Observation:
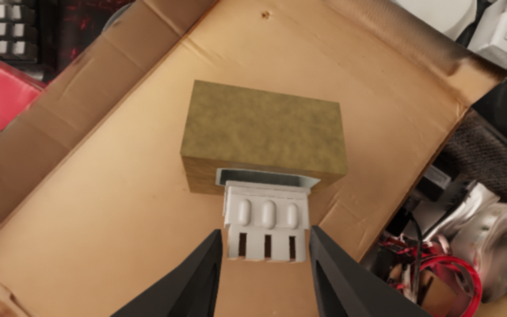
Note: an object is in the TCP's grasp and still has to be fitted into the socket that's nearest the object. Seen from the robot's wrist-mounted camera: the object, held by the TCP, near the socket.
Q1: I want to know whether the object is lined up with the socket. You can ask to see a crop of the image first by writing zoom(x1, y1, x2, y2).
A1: zoom(200, 157, 360, 317)
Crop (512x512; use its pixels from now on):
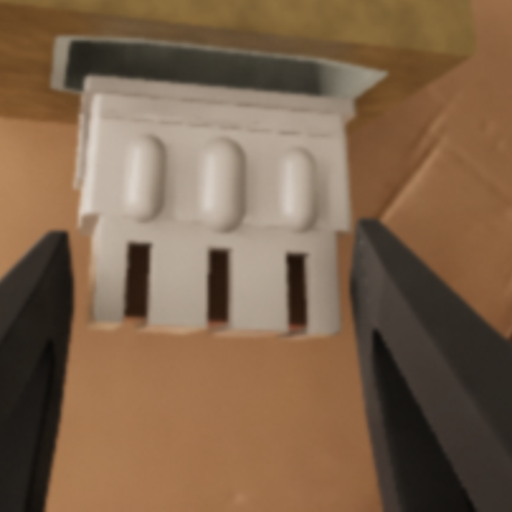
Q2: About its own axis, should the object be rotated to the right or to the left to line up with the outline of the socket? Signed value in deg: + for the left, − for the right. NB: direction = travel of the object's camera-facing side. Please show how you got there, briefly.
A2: Across its leading end, its midline runs from [82, 96] to [333, 118]
Matched to the socket, that would run from [82, 95] to [333, 119]
So it's rolled about 1° to the left
Final answer: -1
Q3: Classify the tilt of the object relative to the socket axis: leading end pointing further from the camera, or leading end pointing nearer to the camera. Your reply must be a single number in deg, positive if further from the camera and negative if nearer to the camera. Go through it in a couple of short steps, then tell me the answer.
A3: If it were straight, the object would be seen about 73° from end-on
It's seen about 71° from end-on
Its back end leans 73 - 71 = 2° nearer to the camera, so its leading end points further from the camera
Final answer: 2
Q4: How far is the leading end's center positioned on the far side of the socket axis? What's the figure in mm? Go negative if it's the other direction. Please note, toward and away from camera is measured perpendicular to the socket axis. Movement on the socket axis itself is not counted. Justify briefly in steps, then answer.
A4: Leading end at [210, 107], socket at [209, 81]
Gap along the axis ≈ 0.6 mm
Pushed straight in, it lands at [210, 104]
Its miss has a component of 23.0 px further from the camera
Scale that way ≈ 1.96 px/mm
Offset = 23.0 / 1.96 = 11.7 mm
Final answer: 11.7
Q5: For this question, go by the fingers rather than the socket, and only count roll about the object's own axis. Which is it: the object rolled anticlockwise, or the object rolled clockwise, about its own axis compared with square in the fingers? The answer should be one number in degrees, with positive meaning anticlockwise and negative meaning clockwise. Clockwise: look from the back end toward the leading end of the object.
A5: -12
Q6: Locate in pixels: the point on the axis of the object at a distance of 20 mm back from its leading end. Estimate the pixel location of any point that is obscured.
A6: [208, 230]
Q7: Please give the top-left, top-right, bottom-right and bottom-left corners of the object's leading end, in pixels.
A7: [85, 73], [357, 98], [313, 135], [79, 115]
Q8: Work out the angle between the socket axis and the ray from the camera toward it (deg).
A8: 71 deg
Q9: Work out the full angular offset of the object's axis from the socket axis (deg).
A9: 2 deg
